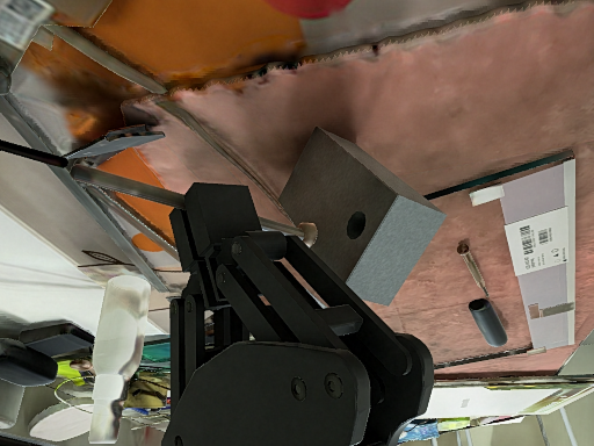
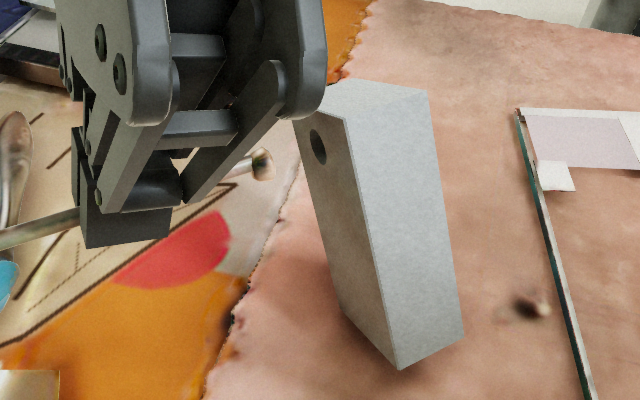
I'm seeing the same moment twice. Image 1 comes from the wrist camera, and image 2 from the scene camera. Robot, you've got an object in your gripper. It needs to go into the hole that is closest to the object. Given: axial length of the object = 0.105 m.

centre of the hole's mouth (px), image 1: (356, 225)
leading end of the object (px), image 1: (311, 236)
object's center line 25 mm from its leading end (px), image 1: (247, 218)
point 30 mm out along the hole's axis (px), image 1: (286, 200)
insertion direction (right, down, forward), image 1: [0.83, 0.28, 0.48]
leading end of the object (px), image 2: (270, 162)
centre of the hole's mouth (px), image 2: (317, 147)
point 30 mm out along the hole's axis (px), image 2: (217, 182)
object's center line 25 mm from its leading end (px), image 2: (175, 192)
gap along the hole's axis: 16.4 mm
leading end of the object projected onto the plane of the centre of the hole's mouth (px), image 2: (327, 142)
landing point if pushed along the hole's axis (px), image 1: (348, 248)
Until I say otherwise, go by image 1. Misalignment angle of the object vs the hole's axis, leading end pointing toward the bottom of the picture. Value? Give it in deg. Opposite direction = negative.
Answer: -1.5
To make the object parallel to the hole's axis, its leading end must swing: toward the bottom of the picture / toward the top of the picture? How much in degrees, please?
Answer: 1.5 degrees down
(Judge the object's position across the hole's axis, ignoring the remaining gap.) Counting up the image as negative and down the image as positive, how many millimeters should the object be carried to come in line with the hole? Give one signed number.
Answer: -8.9 mm
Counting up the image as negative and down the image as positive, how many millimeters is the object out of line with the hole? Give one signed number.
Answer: +8.9 mm
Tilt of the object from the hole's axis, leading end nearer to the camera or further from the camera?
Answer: further
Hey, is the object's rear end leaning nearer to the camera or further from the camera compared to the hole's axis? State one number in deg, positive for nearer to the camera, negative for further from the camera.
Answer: 1.9
